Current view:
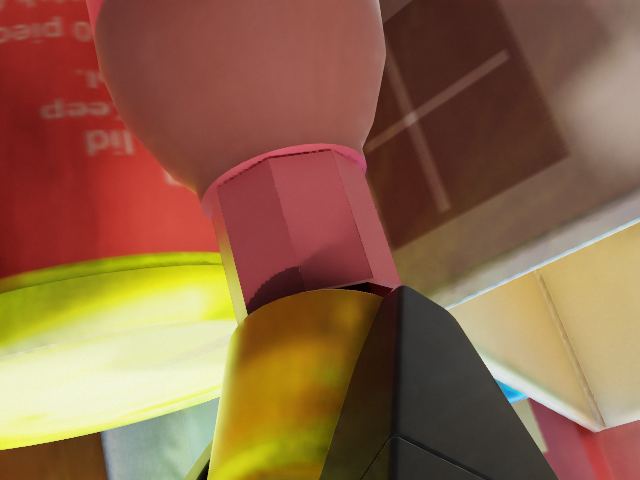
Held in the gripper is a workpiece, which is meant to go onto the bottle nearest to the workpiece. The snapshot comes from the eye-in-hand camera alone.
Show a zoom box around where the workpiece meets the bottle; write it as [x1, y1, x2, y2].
[190, 140, 530, 480]
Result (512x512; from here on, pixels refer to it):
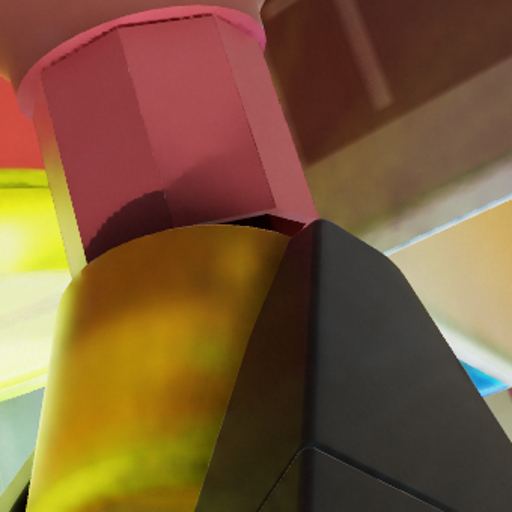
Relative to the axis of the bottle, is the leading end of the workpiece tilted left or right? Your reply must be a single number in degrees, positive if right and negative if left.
14
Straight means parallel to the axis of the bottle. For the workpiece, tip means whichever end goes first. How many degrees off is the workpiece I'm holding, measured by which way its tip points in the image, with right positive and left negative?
14°
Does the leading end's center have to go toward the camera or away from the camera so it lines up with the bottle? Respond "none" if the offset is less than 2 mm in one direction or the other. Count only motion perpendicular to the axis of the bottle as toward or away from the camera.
Away
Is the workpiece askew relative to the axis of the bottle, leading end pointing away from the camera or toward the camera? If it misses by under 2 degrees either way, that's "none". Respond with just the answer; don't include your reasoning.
Away
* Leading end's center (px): x=218, y=317
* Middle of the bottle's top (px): x=197, y=258
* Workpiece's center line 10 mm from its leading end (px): x=217, y=399
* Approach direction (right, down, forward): [-0.27, -0.90, 0.34]
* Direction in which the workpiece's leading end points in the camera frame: [0.03, -0.70, 0.71]
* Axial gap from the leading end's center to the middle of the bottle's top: 7.7 mm
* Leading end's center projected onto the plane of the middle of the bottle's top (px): x=199, y=249
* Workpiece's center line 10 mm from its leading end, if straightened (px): x=245, y=410
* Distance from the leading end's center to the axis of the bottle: 3.7 mm
